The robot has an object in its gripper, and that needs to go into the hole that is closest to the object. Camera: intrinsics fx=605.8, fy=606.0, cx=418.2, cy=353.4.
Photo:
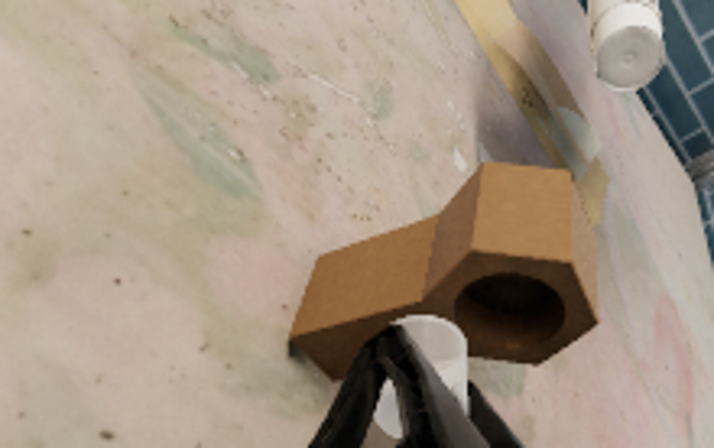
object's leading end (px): [422, 347]
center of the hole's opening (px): [508, 313]
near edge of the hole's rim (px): [517, 273]
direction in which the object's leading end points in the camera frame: [0.02, -0.72, 0.70]
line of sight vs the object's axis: 45 degrees
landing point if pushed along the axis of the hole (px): [425, 328]
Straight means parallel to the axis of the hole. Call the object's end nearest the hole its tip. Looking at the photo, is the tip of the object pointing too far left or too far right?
It's pointing too far left.
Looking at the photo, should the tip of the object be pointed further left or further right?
It should be pointed further right.
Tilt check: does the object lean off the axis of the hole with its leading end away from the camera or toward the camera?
away
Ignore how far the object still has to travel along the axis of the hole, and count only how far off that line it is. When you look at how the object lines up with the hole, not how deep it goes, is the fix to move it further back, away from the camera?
No
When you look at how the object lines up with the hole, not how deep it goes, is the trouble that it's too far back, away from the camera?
Yes
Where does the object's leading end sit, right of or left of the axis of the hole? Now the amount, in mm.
left, 23.2 mm
